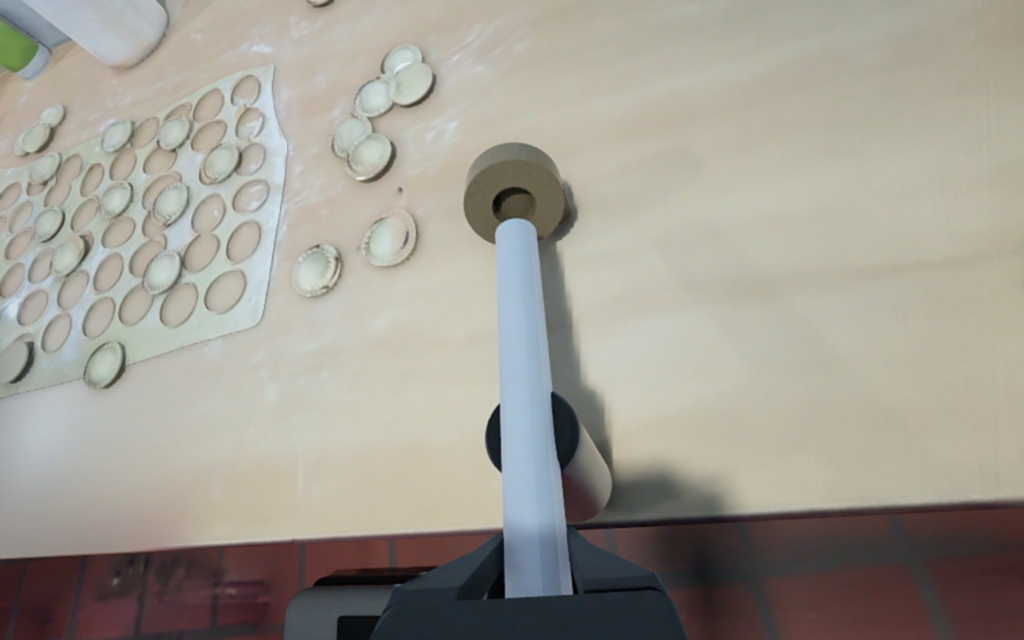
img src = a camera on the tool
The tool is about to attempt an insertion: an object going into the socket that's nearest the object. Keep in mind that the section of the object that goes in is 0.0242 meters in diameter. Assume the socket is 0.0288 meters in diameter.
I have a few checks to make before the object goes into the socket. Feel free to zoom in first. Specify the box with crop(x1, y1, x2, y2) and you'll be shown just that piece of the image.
crop(440, 130, 670, 360)
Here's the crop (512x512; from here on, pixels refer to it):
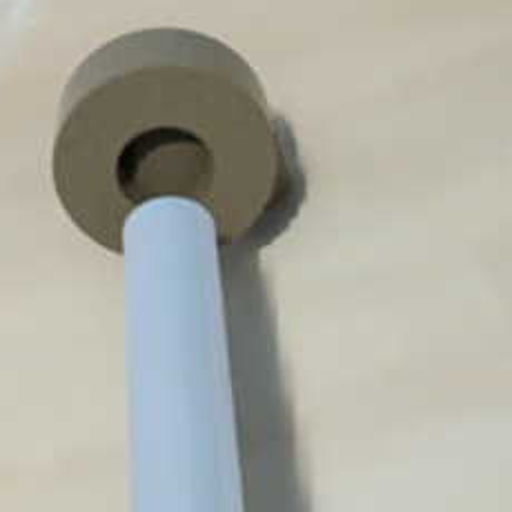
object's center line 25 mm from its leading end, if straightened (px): [172, 289]
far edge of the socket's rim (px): [167, 213]
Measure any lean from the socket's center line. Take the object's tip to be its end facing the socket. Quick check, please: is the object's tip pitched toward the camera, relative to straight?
Yes
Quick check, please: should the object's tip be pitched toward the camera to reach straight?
No
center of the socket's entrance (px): [165, 171]
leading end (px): [168, 230]
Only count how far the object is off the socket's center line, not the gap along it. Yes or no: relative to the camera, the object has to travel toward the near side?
No
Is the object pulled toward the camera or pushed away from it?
pulled
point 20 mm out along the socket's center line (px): [167, 210]
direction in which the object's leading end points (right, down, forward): [-0.04, -0.81, 0.58]
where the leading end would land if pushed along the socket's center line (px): [165, 163]
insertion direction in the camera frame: [-0.02, -0.71, 0.70]
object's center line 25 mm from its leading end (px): [173, 300]
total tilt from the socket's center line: 9 degrees
